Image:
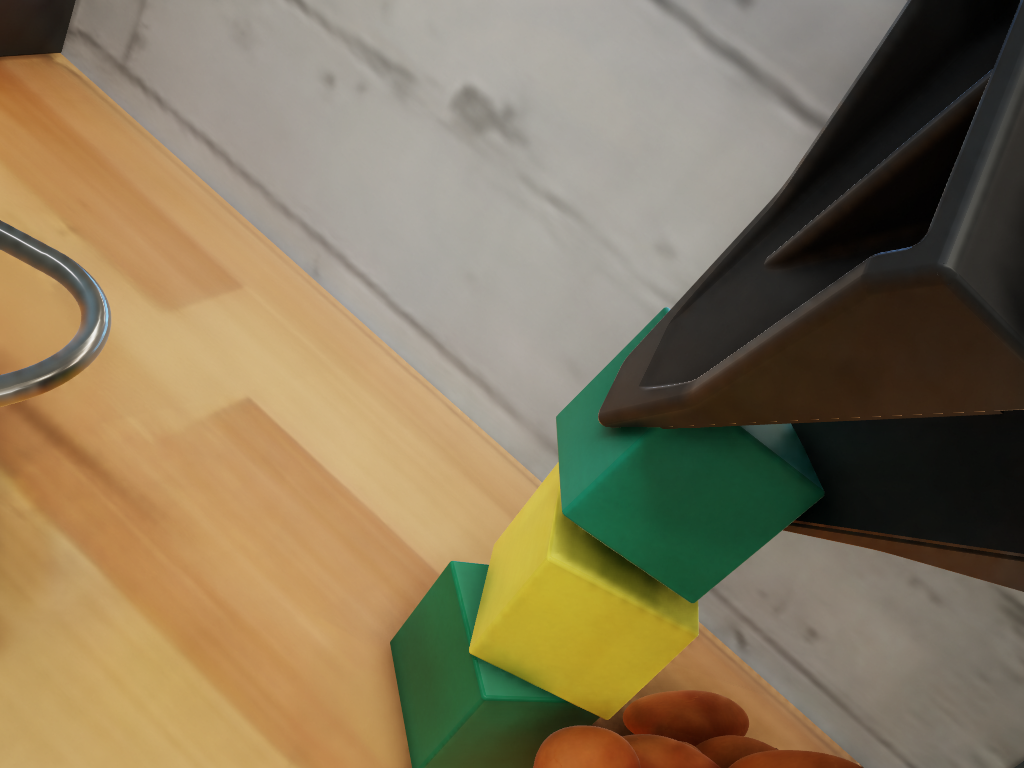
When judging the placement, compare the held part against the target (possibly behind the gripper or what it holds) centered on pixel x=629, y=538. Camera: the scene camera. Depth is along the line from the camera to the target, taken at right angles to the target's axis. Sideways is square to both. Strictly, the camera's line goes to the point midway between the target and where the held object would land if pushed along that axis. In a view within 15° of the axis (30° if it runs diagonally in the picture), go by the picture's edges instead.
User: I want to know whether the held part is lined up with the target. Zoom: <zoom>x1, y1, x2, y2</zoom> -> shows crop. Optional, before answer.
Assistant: <zoom>470, 340, 830, 700</zoom>
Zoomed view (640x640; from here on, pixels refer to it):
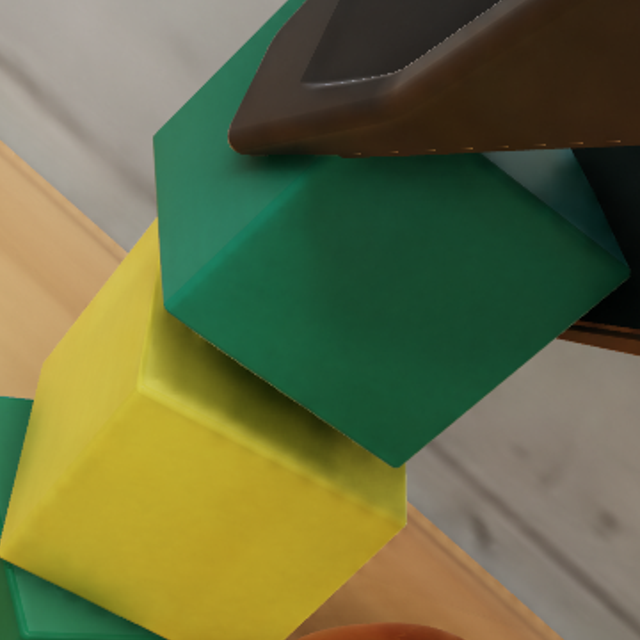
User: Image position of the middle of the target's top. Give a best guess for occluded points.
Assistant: (283, 352)
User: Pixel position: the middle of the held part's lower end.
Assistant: (266, 296)
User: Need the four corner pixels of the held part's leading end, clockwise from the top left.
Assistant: (149, 136), (354, 283), (396, 474), (159, 312)
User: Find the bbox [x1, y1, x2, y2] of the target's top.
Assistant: [137, 194, 411, 527]
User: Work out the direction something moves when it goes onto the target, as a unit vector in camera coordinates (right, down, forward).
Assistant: [-0.47, 0.69, 0.55]
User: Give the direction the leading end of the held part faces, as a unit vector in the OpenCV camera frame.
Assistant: [-0.64, 0.67, 0.38]
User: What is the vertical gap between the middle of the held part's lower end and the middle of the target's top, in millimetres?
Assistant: 5 mm
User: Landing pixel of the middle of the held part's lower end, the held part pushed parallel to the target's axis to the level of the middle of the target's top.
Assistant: (239, 327)
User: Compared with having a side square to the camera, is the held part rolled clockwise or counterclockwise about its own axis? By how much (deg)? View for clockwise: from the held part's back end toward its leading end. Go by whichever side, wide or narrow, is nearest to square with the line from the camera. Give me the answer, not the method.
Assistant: Counterclockwise, 30 degrees
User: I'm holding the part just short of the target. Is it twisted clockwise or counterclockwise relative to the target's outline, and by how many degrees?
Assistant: Counterclockwise, 4 degrees.
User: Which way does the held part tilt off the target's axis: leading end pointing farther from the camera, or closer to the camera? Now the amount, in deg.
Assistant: Closer, 12 degrees
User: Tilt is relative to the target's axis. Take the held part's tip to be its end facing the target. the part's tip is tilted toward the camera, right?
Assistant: yes
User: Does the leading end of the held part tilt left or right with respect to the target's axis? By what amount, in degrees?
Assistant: Left, 6 degrees
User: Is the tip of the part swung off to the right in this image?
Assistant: No.
